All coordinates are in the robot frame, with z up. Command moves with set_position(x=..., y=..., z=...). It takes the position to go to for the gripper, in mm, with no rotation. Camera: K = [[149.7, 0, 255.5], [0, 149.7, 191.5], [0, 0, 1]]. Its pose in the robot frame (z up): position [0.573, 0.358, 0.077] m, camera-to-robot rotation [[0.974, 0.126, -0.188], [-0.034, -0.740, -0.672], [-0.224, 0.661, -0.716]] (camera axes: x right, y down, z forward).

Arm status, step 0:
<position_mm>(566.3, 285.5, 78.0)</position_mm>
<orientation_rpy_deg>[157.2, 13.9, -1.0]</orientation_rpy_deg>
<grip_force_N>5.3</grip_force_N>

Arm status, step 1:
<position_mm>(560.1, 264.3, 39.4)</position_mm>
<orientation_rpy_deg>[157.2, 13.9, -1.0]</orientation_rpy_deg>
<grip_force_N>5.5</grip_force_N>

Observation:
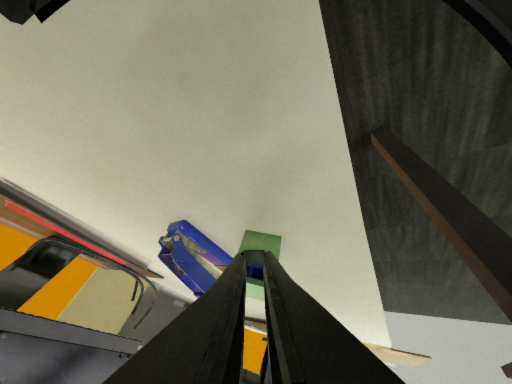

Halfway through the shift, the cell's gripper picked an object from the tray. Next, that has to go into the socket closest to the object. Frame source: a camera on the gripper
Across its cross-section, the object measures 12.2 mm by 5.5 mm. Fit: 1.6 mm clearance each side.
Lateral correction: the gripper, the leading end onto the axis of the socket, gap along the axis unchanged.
set_position(x=562.8, y=264.3, z=38.5)
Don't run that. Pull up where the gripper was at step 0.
(566.3, 285.5, 78.0)
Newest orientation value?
[157.2, 13.9, -1.0]
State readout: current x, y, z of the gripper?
(560.1, 264.3, 39.4)
